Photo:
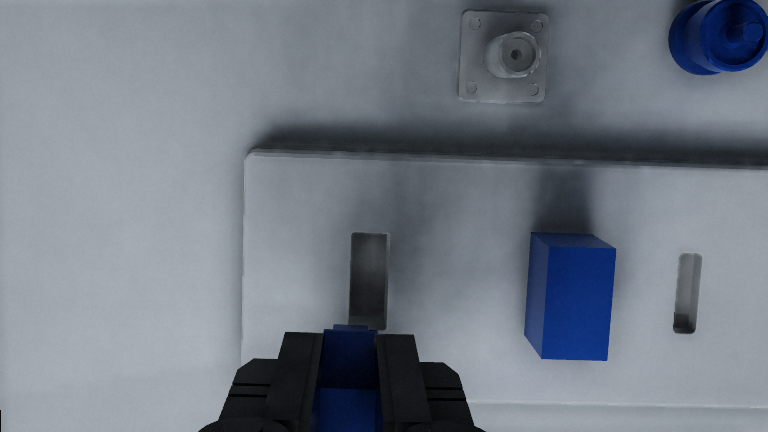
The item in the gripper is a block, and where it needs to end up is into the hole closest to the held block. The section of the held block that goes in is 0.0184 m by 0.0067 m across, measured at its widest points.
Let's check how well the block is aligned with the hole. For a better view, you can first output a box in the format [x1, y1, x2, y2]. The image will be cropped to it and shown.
[190, 102, 520, 432]
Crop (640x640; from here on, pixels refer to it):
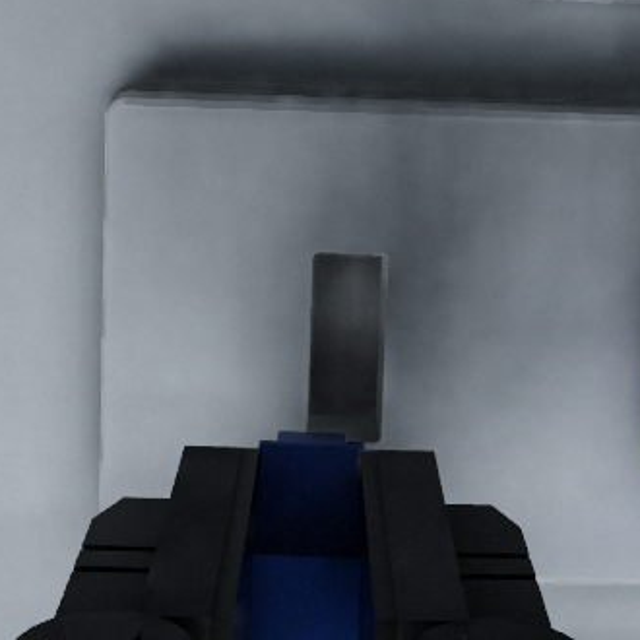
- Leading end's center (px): (307, 523)
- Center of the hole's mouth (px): (346, 348)
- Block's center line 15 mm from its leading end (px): (306, 571)
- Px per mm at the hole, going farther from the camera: 9.6
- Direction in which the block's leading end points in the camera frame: [-0.03, -0.12, 0.99]

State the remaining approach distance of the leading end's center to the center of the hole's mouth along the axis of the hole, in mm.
Hard to tell when looking along the axis: roughly 2 to 21 mm. A look from the side would settle it.
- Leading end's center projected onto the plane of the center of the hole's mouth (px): (307, 500)

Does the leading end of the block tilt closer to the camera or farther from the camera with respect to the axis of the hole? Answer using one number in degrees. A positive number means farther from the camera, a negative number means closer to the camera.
2

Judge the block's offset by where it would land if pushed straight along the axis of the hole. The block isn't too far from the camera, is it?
Yes, it is.

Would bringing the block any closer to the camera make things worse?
No

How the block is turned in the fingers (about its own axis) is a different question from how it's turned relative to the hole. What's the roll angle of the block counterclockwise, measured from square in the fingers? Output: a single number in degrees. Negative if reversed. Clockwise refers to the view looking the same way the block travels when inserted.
-1
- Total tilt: 2°
